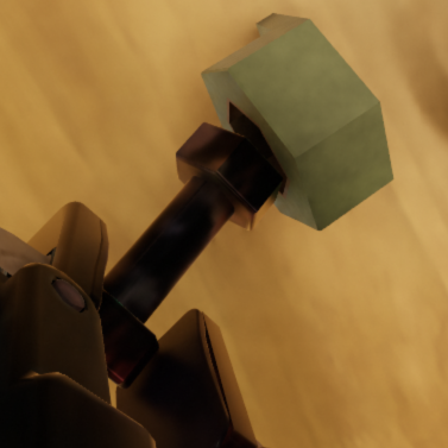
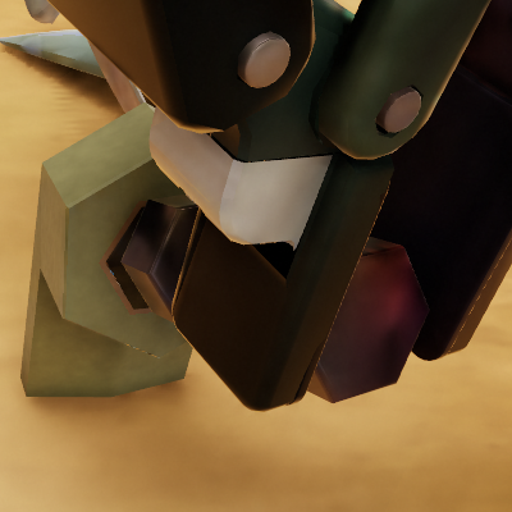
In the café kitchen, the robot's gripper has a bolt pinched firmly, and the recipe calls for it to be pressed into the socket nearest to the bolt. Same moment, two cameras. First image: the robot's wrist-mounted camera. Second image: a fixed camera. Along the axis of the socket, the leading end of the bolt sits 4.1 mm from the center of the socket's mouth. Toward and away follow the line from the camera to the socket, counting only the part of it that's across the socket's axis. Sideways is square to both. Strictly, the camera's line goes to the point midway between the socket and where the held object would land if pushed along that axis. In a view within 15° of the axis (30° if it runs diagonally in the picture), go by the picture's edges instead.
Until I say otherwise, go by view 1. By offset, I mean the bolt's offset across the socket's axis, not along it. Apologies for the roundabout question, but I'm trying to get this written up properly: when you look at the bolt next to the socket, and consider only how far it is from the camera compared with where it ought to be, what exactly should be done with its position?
Move it farther from the camera

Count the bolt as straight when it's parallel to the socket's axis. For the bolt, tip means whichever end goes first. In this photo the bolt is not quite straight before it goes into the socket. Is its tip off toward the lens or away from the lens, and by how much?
Away from the lens, 9.8°

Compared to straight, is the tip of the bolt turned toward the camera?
No

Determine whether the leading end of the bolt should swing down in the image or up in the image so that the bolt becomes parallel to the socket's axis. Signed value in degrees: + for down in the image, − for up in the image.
+15.8

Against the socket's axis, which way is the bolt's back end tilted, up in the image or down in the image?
Down
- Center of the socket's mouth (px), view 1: x=256, y=148
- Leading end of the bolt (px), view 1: x=244, y=157
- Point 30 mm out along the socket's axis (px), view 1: x=135, y=227
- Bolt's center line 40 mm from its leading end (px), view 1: x=111, y=315
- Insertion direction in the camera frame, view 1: [0.82, -0.52, 0.25]
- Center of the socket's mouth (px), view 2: x=169, y=257
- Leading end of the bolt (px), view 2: x=174, y=249
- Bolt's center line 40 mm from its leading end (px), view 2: x=329, y=310
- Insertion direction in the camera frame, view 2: [-0.31, -0.50, 0.81]
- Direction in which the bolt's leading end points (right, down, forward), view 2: [-0.52, -0.26, 0.81]
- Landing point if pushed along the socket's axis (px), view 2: x=166, y=239
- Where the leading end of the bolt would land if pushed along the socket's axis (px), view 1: x=260, y=147
